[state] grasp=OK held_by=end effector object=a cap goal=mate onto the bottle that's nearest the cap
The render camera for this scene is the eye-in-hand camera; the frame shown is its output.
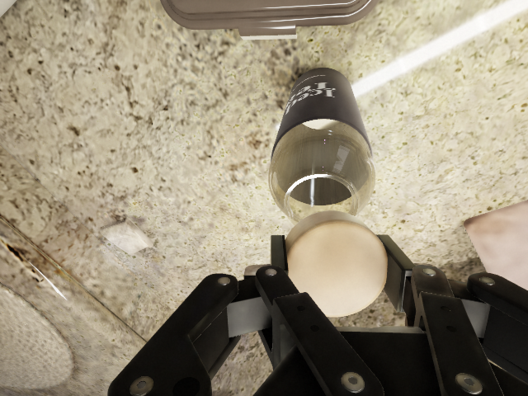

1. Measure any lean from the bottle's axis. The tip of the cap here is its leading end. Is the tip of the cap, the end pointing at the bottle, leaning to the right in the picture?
No
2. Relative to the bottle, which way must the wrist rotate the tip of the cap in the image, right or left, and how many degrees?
Right, 9 degrees
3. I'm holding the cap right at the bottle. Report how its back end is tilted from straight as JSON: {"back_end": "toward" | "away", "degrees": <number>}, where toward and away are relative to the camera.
{"back_end": "toward", "degrees": 20}
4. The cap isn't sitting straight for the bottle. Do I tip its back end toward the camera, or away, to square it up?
Away
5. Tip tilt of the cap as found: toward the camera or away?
As found, the tip is tilted 20° away from the camera.
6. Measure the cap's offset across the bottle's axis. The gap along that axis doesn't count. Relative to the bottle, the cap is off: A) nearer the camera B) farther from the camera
B
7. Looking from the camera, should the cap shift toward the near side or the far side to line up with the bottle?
Near side
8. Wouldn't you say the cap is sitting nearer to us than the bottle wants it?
No
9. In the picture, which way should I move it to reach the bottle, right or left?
left
